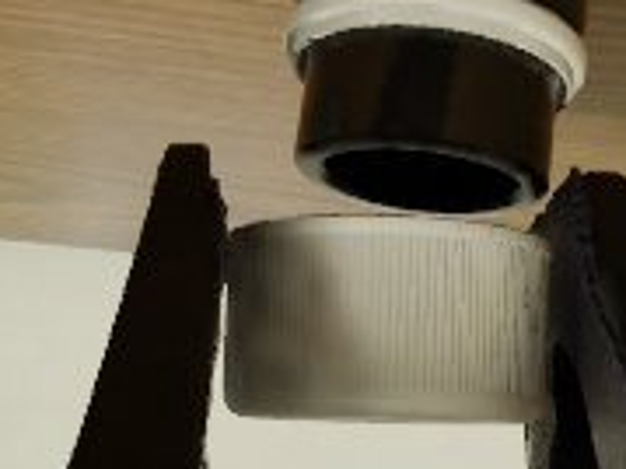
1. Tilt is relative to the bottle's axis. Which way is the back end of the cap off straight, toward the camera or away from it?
Away from the camera, by 5°.
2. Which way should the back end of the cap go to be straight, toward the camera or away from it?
Toward the camera, by 5°.
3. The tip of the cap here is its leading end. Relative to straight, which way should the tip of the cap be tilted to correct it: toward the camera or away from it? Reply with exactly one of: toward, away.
away
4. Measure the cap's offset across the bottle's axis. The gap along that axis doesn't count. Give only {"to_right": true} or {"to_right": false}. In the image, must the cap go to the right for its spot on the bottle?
{"to_right": true}
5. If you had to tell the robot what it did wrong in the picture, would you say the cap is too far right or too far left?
I'd say it's too far left.
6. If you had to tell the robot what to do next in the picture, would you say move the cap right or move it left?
I'd say move it right.
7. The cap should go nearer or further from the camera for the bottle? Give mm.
Further, 2 mm.
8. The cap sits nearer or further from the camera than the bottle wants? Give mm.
Nearer, 2 mm.
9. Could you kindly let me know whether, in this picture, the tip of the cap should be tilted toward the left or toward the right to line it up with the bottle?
The tip should be tilted toward the right.
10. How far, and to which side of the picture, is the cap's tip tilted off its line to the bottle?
5° to the left
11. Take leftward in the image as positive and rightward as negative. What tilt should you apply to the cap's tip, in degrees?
-5°
